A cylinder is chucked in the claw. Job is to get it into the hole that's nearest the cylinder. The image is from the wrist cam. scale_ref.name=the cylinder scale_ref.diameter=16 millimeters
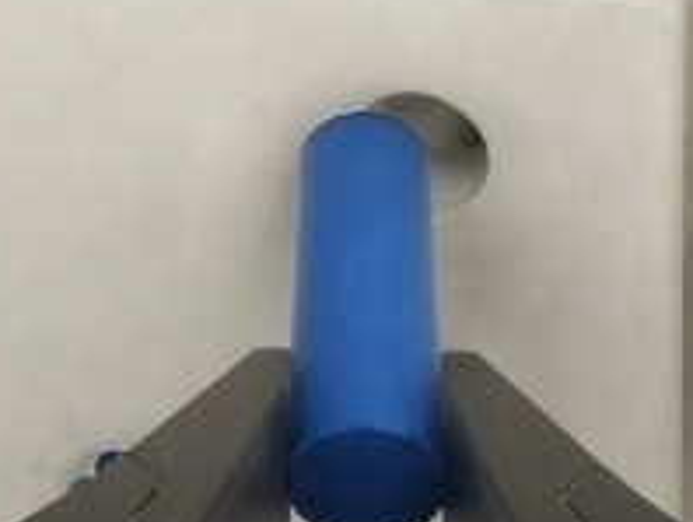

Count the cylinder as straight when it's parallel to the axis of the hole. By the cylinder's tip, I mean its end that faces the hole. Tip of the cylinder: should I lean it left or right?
Right.
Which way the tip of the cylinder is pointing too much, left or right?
It points too much to the left.
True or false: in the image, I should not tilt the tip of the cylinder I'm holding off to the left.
True
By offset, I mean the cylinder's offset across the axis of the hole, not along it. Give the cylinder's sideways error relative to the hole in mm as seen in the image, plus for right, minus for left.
-5.6 mm
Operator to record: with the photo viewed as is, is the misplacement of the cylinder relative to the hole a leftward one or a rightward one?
Leftward
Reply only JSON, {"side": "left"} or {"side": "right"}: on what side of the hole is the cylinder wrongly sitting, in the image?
{"side": "left"}
